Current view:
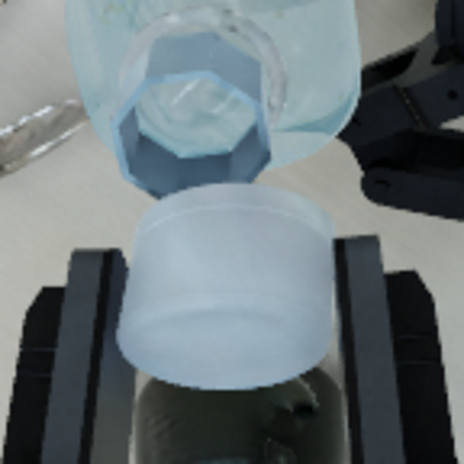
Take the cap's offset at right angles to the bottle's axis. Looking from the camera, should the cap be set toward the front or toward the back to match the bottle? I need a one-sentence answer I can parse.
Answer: It should be set toward the front.

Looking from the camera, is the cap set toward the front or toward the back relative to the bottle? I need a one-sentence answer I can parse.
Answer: It is set toward the back.

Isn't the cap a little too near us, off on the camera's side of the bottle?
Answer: No

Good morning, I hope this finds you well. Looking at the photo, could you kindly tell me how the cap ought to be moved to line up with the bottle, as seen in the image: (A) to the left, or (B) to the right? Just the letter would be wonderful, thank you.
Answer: A

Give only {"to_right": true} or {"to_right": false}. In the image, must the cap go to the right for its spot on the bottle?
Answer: {"to_right": false}

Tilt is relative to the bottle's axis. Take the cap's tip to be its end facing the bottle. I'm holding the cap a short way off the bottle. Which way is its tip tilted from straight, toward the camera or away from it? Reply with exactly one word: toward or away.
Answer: toward

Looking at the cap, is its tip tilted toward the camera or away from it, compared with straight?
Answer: toward

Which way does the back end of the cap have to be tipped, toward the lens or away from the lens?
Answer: Toward the lens
